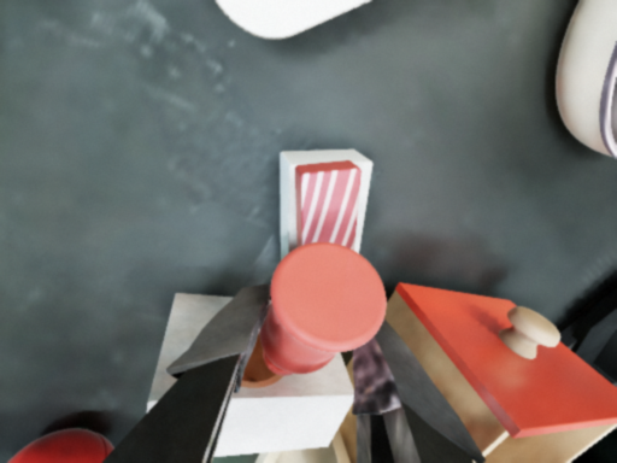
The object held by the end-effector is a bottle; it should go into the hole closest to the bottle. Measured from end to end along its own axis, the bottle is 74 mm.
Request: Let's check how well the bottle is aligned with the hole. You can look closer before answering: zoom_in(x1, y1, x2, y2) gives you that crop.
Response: zoom_in(140, 150, 410, 420)
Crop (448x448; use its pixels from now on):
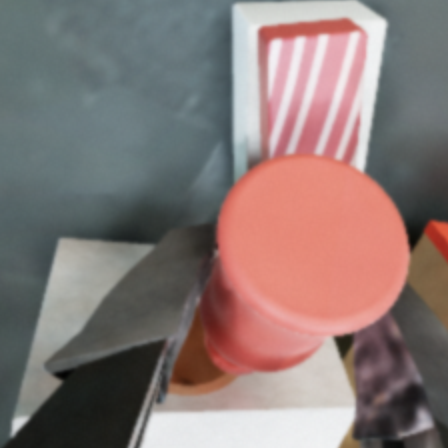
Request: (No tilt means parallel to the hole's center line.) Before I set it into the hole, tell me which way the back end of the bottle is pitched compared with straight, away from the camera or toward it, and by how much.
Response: Toward the camera by 28°
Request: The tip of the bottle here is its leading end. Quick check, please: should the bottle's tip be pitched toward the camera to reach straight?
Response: Yes
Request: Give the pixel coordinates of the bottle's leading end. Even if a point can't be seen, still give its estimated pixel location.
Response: (240, 336)
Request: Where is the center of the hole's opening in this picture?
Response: (187, 337)
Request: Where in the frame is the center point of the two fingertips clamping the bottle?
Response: (288, 240)
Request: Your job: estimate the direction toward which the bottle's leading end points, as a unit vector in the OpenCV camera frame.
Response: [-0.24, 0.55, 0.80]
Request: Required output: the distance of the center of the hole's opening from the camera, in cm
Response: 15.1 cm
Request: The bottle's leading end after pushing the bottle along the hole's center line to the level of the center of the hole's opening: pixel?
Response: (235, 350)
